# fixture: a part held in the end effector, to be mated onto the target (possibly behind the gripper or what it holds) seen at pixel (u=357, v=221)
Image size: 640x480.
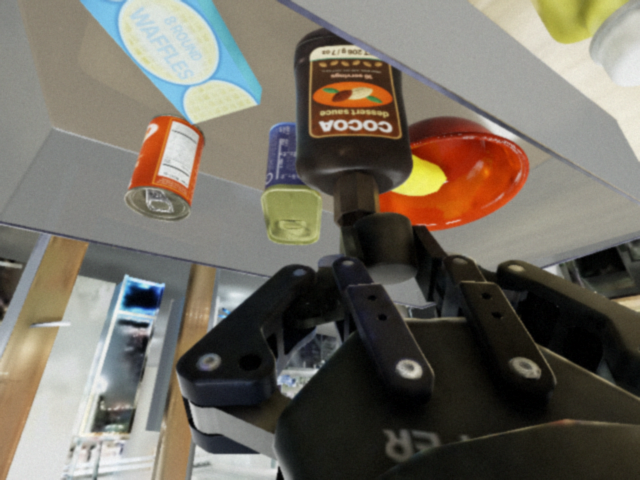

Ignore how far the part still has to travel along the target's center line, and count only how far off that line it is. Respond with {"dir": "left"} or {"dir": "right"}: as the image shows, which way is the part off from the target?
{"dir": "right"}
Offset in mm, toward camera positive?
5.2 mm
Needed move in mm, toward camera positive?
-5.2 mm
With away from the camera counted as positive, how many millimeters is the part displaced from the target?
-5.2 mm
